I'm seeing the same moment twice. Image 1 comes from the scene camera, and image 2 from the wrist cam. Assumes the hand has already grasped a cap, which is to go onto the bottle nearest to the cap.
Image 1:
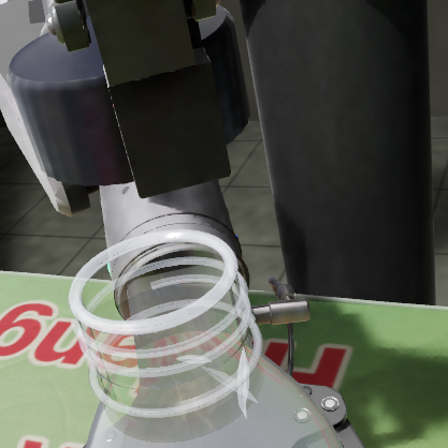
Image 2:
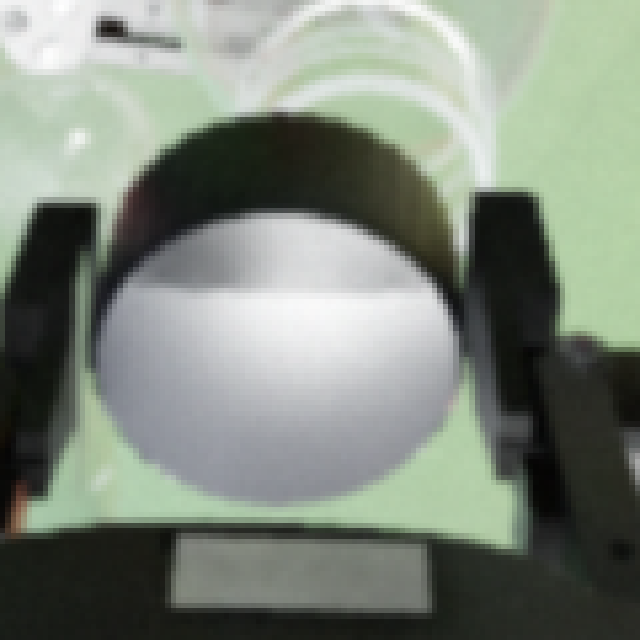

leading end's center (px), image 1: (143, 131)
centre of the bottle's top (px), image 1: (151, 273)
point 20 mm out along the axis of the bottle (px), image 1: (124, 180)
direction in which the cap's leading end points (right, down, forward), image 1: [0.20, 0.78, 0.59]
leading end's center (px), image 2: (283, 262)
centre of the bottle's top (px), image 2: (366, 191)
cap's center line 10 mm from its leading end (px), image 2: (280, 318)
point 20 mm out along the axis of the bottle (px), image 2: (367, 286)
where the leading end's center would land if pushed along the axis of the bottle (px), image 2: (290, 150)
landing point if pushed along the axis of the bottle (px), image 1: (172, 240)

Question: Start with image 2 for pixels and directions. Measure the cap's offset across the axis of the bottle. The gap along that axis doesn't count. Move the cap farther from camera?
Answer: Yes

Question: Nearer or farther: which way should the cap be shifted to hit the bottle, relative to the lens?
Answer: Farther

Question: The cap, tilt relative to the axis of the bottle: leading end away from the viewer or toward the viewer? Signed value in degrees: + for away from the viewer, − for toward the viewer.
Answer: -1

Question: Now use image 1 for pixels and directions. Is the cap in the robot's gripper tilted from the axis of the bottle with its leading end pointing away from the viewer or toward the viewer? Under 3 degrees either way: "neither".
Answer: neither

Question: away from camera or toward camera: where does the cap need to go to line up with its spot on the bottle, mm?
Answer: toward camera, 10.0 mm

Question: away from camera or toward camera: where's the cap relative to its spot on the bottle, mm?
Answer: away from camera, 10.0 mm

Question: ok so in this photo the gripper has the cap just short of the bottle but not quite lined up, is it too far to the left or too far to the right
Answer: too far to the right

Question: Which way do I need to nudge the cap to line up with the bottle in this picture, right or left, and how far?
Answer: Left, 5.8 mm
